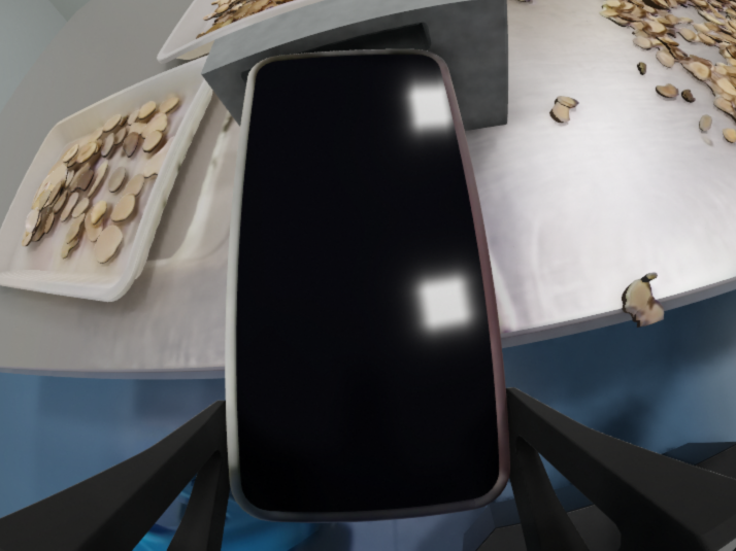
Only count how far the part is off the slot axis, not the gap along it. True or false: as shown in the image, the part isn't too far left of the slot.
True
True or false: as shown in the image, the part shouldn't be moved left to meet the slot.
False
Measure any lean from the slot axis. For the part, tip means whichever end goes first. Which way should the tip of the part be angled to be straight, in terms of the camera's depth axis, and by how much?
Away from the camera, 8°
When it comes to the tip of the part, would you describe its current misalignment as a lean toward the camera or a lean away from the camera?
Toward
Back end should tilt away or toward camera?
toward
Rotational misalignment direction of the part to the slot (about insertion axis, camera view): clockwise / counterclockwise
clockwise
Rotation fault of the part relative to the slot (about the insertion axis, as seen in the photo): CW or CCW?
CW
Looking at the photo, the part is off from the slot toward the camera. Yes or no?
Yes
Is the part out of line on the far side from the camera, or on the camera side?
On the camera side, 1.8 mm.
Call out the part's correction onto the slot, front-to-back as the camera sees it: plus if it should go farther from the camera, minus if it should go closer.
+1.8 mm
